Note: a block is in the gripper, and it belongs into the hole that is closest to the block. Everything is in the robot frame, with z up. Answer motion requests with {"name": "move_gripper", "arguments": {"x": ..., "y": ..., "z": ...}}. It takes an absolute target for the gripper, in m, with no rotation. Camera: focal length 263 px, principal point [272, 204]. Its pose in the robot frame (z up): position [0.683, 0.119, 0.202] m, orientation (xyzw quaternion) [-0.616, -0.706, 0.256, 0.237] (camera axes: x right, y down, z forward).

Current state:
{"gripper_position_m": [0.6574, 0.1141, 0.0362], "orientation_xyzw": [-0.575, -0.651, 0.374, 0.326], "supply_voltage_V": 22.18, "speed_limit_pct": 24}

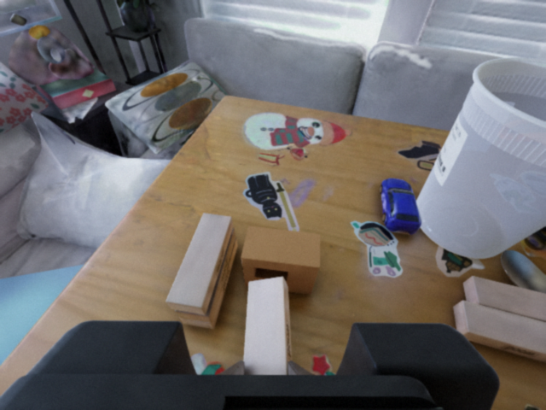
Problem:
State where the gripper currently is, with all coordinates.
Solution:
[0.6574, 0.1141, 0.0362]
